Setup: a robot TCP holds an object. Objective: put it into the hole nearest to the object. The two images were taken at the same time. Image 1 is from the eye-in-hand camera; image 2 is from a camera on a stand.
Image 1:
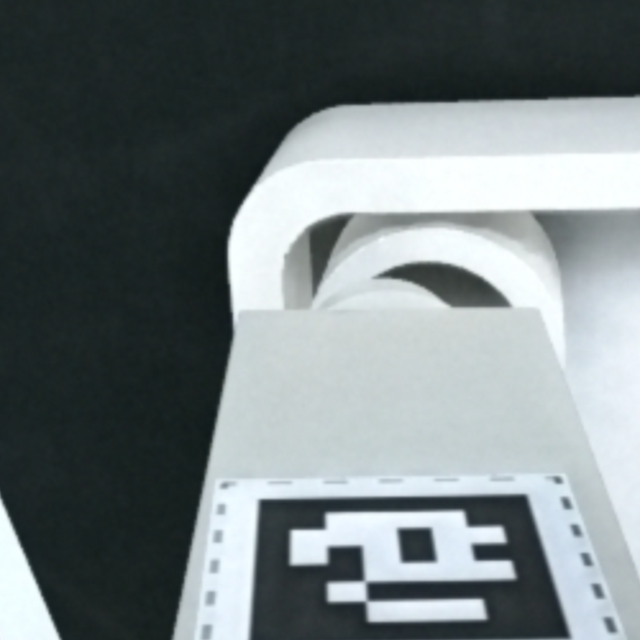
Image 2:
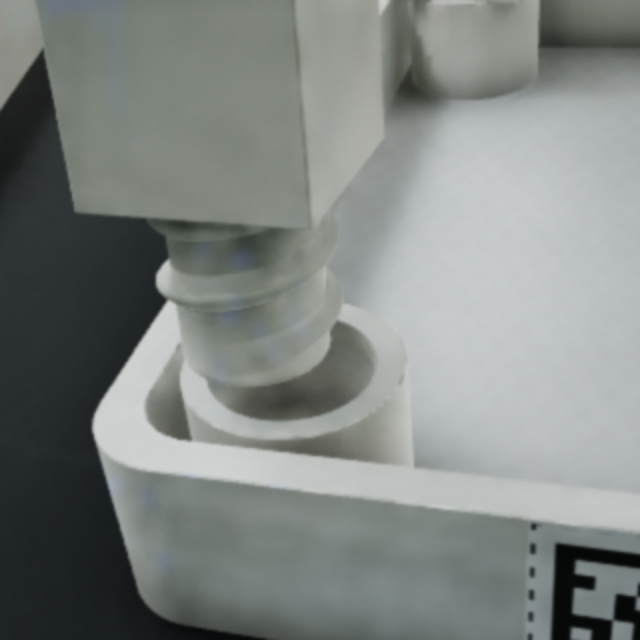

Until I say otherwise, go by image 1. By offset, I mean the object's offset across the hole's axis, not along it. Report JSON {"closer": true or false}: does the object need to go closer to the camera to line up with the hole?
{"closer": false}
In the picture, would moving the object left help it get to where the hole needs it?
No
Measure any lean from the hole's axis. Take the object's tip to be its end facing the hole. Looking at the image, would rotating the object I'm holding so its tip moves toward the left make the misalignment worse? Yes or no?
Yes
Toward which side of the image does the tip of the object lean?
Left
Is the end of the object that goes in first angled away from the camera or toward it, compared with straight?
away
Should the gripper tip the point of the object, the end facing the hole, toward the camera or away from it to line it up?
Toward the camera
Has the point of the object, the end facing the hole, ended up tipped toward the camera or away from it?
Away from it
